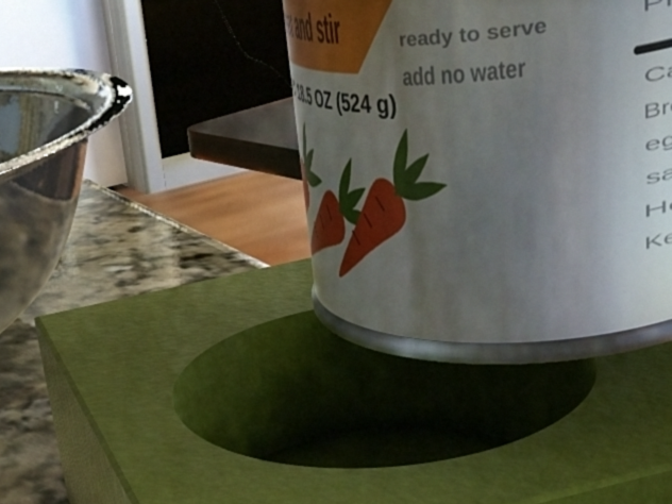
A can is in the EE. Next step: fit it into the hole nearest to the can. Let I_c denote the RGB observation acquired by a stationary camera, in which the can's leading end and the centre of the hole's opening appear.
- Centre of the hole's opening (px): [377, 372]
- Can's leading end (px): [526, 281]
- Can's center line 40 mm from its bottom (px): [516, 49]
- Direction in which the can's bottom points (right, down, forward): [0.16, 0.91, 0.39]
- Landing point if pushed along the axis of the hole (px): [528, 358]

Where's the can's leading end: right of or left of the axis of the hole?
Right

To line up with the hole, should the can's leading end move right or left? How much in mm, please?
Left, 27 mm

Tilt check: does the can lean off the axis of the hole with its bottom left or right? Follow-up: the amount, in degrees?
Right, 1.0 deg

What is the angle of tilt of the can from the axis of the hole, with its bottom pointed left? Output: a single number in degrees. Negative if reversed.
-1.0

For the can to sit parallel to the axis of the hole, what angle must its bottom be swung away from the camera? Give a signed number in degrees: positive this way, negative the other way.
0.5
